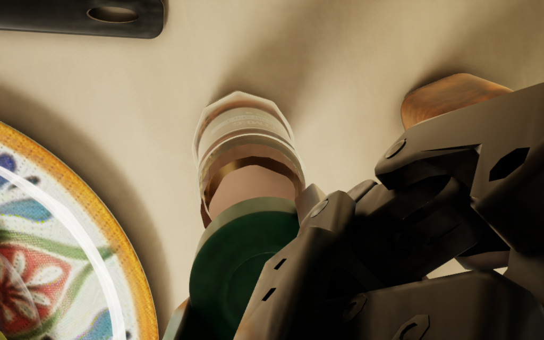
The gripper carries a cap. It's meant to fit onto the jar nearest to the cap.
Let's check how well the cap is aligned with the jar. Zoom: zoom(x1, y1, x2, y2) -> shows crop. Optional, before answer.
zoom(150, 80, 410, 340)
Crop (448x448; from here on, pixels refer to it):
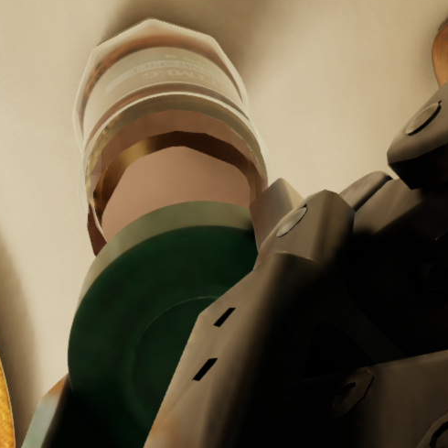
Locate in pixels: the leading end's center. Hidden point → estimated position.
[201, 319]
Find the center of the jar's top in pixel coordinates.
[179, 222]
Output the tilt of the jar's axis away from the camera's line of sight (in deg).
20 degrees
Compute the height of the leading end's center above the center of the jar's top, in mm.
33.0 mm
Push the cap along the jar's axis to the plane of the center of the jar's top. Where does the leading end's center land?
[187, 246]
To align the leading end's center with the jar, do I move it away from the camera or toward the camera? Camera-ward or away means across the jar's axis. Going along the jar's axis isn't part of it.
toward
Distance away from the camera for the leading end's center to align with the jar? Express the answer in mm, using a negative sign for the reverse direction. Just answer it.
-5.1
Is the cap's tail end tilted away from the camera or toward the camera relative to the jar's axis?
toward
